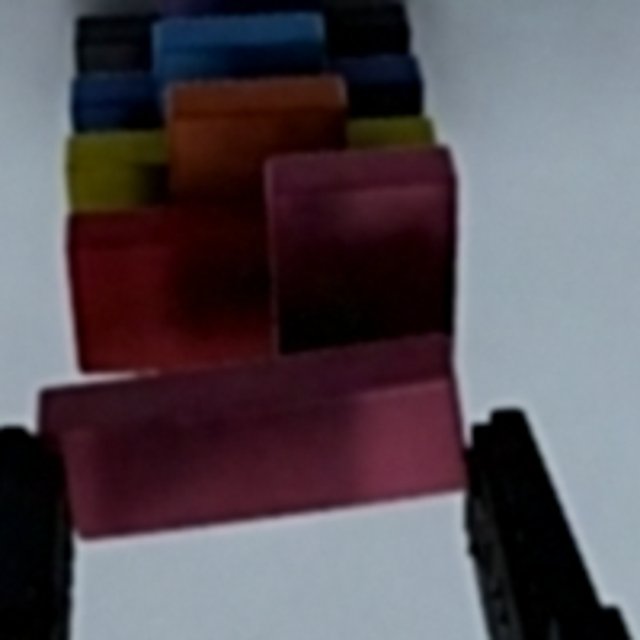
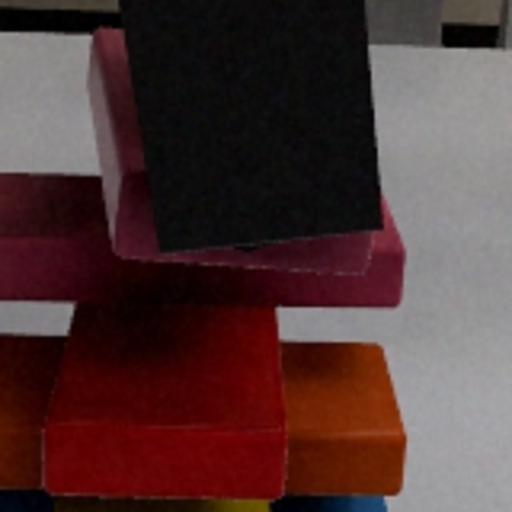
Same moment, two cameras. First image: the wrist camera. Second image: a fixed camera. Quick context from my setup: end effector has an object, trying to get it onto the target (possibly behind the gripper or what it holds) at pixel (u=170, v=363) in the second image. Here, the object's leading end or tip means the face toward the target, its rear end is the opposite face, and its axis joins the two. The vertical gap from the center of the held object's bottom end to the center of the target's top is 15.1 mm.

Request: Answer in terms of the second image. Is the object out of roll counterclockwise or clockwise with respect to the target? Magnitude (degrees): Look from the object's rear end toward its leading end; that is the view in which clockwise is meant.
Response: 9 deg counterclockwise

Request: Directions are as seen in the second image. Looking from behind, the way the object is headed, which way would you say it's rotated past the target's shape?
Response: Counterclockwise.

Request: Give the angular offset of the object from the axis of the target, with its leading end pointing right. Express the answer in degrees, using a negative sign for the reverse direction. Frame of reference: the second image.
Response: -6

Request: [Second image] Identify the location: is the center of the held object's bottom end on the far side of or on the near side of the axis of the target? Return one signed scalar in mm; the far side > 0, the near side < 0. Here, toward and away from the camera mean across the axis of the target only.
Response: 8

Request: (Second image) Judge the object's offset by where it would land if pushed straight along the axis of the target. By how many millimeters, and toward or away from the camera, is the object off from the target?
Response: 8 mm away from the camera.

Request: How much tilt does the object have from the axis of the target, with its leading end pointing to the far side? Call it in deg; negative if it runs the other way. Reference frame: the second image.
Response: 1
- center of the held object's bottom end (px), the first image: (256,417)
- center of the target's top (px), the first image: (172,310)
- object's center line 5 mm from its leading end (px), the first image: (258,453)
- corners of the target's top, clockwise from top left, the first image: (61,245), (275,235), (278,371), (75,380)
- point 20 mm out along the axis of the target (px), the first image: (177,436)
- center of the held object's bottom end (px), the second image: (205,169)
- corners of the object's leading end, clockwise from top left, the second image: (85,88), (270,106), (368,280), (111,261)
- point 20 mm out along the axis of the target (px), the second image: (175,144)
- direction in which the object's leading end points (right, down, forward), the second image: [-0.15, 0.93, 0.34]
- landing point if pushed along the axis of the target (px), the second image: (201,323)
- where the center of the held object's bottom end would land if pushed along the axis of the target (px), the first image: (248,323)
